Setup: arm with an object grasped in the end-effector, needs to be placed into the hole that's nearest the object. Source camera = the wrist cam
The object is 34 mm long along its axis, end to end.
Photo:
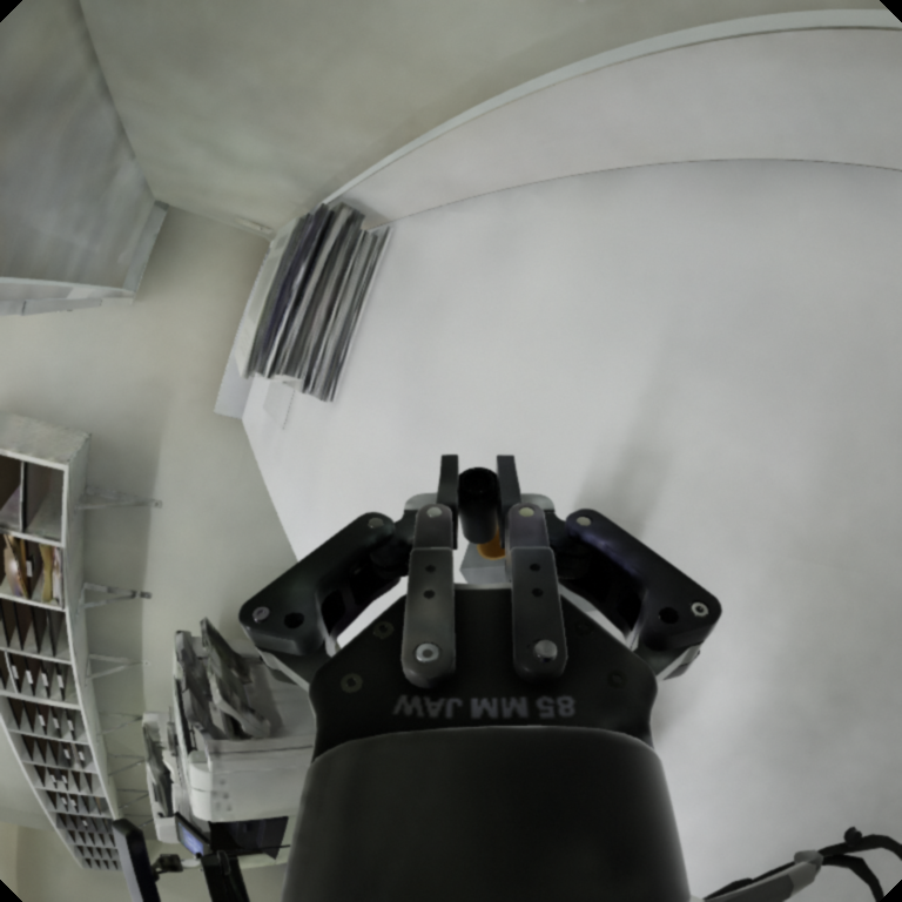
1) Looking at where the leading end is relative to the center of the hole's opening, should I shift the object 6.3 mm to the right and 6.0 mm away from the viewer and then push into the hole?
No. Tilt the object's back end 15° to the left and 18° away from the viewer, pivoting on its leading end. Then make that move, and guide it straight in.
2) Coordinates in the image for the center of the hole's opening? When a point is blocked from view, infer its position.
(500, 540)
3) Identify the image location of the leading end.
(479, 529)
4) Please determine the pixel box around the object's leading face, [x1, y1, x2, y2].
[462, 515, 497, 544]
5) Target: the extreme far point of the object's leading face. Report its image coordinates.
(474, 516)
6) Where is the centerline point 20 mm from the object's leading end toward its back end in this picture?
(478, 502)
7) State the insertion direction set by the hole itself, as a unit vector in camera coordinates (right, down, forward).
[0.40, 0.79, 0.46]
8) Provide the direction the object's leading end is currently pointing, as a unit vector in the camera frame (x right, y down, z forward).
[0.08, 0.73, 0.68]
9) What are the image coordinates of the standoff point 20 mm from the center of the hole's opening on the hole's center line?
(485, 511)
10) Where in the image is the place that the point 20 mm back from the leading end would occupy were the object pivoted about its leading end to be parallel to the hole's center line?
(463, 498)
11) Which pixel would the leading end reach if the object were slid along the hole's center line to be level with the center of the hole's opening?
(492, 553)
